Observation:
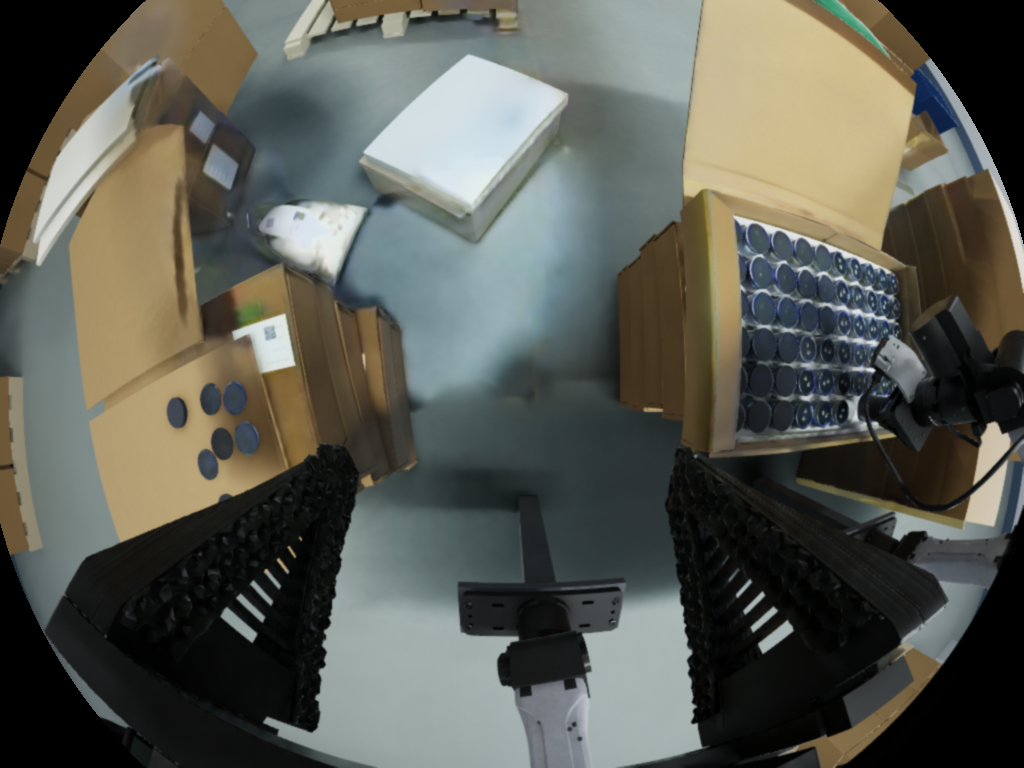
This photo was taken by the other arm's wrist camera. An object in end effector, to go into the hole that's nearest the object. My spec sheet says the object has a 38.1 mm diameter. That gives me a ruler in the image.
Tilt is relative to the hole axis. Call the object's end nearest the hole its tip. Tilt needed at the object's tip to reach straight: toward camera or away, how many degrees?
Toward, 6°
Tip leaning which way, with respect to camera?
Away from the camera.
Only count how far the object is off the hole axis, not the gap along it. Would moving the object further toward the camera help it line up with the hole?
Yes
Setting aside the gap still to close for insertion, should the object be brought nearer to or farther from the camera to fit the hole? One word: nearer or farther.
nearer
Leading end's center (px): [864, 405]
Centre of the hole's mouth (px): [848, 410]
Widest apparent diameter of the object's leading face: 25 px
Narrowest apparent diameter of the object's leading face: 14 px
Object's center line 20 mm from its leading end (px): [872, 407]
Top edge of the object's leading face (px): [866, 393]
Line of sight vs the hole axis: 54°
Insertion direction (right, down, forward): [-0.01, -0.07, 1.00]
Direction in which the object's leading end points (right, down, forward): [0.10, -0.09, 0.99]
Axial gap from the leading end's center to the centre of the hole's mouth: 24.8 mm
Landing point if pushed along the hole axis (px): [852, 404]
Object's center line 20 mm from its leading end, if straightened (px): [873, 407]
